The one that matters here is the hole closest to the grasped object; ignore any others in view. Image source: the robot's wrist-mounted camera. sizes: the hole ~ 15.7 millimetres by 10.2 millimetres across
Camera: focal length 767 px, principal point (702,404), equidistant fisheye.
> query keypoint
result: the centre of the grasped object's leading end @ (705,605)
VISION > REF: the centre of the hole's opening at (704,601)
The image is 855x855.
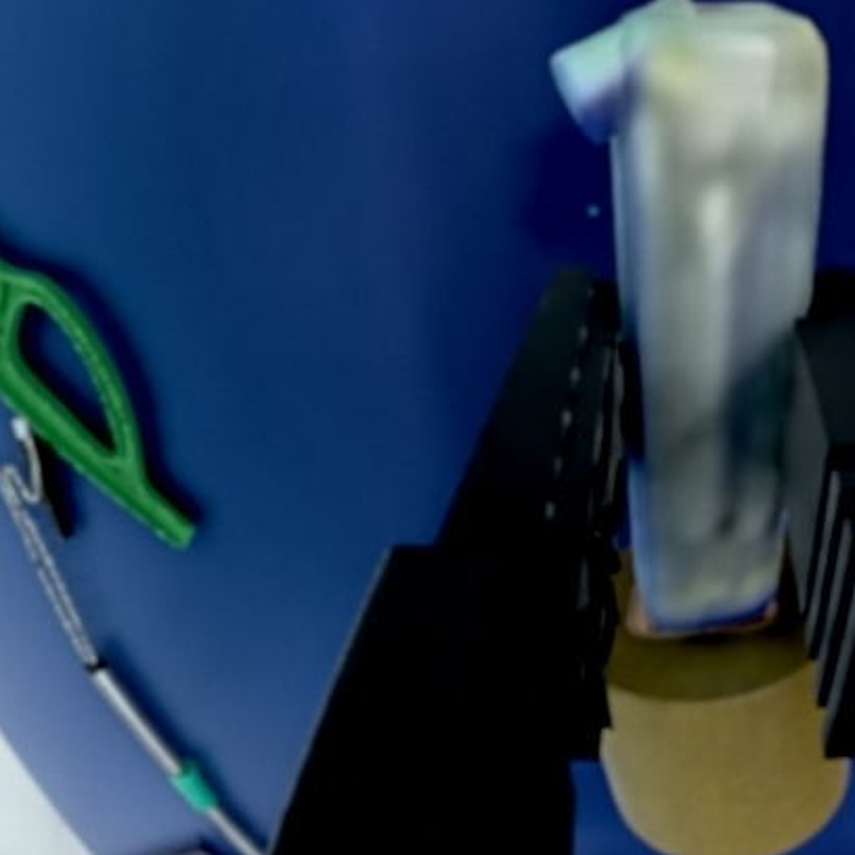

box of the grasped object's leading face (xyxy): [642, 569, 770, 643]
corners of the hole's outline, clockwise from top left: (640,580), (768,568), (774,623), (634,635)
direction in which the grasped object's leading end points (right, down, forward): [-0.01, 0.80, 0.59]
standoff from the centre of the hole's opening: 1.4 mm
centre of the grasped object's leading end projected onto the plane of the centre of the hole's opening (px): (706,614)

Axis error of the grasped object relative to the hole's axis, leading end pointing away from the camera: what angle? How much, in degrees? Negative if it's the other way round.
13

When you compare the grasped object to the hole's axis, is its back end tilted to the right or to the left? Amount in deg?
right, 6 deg

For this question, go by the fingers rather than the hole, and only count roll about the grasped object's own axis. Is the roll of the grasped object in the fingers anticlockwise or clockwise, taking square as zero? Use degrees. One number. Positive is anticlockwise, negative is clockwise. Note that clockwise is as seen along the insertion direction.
10

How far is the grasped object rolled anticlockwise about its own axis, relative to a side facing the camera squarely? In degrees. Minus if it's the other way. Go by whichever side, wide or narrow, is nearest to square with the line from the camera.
13

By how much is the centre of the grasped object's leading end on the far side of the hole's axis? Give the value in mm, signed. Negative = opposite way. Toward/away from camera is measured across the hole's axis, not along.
-2.5

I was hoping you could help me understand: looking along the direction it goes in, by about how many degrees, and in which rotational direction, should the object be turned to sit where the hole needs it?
12° clockwise

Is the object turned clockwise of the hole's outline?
No.
